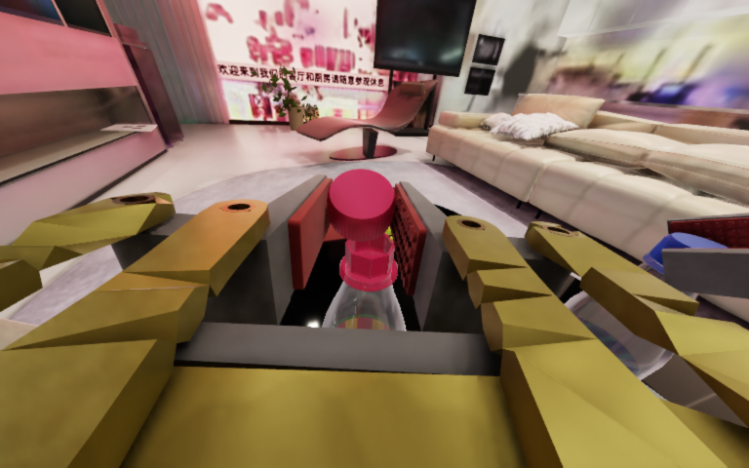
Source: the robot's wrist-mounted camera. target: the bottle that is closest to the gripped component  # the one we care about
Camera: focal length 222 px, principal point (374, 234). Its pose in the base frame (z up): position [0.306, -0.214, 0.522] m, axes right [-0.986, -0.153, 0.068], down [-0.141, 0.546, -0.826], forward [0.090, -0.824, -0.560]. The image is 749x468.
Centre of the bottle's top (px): (370, 243)
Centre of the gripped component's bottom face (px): (360, 213)
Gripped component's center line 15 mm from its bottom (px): (361, 193)
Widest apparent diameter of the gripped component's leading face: 63 px
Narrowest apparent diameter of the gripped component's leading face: 52 px
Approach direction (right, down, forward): [-0.07, 0.83, 0.56]
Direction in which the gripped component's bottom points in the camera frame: [-0.08, 0.50, 0.86]
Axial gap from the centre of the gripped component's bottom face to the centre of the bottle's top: 13.6 mm
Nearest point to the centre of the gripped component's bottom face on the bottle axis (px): (372, 219)
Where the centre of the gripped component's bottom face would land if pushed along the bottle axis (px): (360, 236)
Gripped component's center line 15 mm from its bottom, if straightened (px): (362, 184)

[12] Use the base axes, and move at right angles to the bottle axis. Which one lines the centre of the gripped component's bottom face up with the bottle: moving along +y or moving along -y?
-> +y

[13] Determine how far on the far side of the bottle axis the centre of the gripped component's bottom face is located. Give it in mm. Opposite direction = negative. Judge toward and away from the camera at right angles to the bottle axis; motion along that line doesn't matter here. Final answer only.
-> +4.9

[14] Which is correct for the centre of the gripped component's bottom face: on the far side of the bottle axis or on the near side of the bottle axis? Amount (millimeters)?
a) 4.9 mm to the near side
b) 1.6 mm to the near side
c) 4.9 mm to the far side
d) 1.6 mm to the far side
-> c

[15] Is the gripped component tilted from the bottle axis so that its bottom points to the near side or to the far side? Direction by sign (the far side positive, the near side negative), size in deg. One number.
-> +26

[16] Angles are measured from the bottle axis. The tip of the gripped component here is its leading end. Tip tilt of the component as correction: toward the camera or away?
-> As correction, the tip should be tilted 26° toward the camera.

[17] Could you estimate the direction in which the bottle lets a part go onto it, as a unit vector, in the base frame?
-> [0.00, 0.00, -1.00]

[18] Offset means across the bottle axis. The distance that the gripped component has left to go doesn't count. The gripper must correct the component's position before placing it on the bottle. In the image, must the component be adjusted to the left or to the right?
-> To the right

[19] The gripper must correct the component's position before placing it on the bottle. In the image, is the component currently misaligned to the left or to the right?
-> To the left

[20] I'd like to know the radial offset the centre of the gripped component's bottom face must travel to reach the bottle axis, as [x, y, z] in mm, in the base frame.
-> [-6.2, 4.0, 0.0]

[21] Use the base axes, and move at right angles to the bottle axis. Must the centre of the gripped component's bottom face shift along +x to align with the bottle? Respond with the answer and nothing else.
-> No
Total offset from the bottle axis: 7.3 mm
